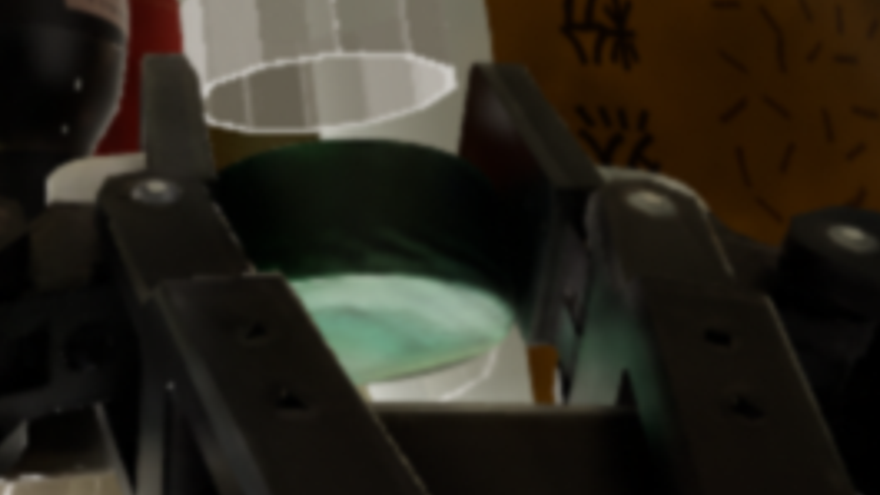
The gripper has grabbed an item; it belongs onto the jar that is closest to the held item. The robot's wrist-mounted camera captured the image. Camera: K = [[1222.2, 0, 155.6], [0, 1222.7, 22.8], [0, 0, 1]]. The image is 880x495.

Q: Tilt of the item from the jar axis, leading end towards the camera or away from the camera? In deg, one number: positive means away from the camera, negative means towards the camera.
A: 14
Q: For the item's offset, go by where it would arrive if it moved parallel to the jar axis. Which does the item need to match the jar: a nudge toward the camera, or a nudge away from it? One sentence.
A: It needs a nudge toward the camera.
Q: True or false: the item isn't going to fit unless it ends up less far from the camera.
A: True
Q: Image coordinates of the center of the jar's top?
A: (322, 95)
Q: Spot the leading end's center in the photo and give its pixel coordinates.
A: (338, 211)
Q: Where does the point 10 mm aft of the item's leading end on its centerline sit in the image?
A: (345, 282)
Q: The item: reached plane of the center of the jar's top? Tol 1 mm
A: No
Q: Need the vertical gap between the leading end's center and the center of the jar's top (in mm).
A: 15.1
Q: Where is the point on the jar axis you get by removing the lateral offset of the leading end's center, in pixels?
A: (335, 206)
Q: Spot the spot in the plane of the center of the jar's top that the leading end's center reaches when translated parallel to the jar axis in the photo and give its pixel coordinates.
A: (324, 102)
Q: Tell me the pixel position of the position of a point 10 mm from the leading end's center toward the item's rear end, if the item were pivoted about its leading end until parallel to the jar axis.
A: (347, 287)
